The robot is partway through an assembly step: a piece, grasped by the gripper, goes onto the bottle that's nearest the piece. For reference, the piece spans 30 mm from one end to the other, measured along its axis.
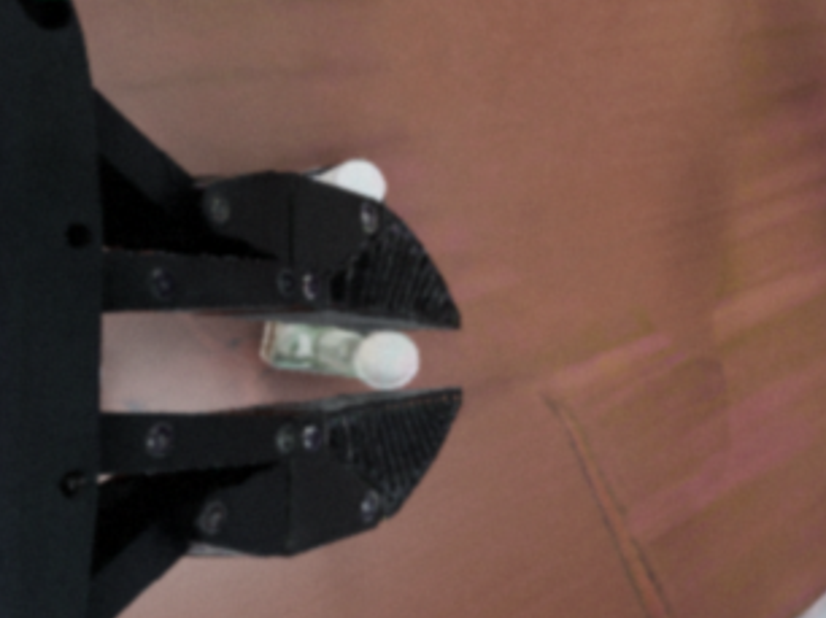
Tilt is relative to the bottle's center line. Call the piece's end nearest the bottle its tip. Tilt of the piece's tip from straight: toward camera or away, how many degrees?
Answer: Away, 15°
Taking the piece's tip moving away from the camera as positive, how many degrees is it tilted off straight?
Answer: 15°
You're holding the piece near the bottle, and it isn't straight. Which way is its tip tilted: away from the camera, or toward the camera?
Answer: away
